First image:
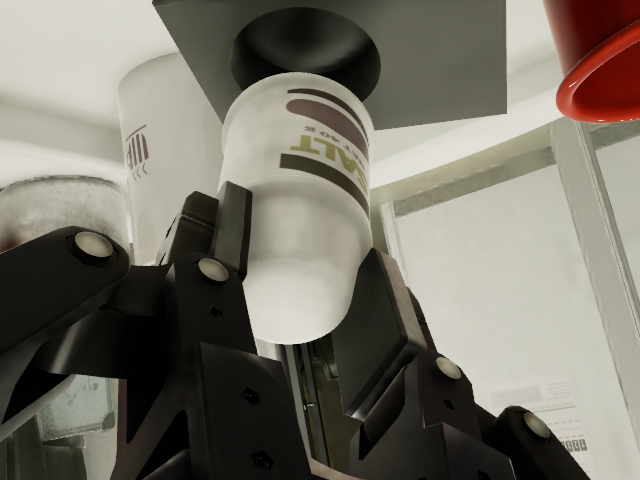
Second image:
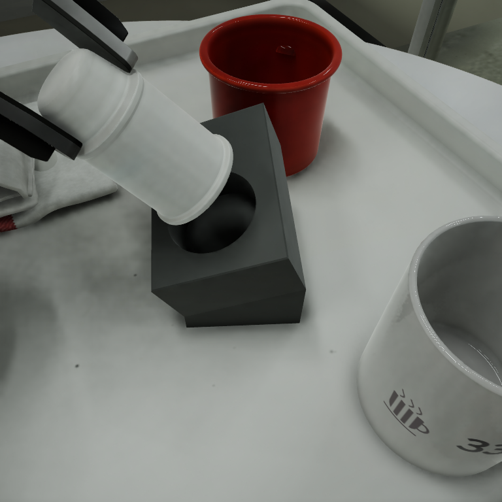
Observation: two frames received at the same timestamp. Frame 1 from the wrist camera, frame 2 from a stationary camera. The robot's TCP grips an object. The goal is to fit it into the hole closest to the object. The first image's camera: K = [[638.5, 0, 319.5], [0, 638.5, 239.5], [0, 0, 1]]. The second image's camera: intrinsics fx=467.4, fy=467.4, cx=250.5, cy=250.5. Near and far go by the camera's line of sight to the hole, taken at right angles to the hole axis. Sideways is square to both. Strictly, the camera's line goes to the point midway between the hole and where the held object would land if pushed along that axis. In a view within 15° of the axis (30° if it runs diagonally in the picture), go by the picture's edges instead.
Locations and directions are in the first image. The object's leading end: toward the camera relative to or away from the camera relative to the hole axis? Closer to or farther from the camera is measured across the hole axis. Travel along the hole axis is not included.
away
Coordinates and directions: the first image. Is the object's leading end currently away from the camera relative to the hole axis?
yes
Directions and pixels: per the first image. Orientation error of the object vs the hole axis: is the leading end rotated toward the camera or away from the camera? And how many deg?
away, 20.9°
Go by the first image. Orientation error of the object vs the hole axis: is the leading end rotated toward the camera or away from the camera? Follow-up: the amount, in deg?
away, 20.9°
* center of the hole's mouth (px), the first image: [305, 68]
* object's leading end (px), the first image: [298, 143]
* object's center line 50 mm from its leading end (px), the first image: [289, 250]
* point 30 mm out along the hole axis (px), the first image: [299, 143]
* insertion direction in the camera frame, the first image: [0.04, -0.87, 0.50]
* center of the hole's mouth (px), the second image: [210, 210]
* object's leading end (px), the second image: [194, 180]
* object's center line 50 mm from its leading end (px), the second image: [102, 110]
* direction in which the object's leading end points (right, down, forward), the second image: [0.62, 0.43, 0.66]
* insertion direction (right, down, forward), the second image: [0.31, 0.44, 0.84]
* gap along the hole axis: 27.0 mm
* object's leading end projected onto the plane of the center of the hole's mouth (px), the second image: [217, 211]
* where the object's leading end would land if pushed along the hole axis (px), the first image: [304, 76]
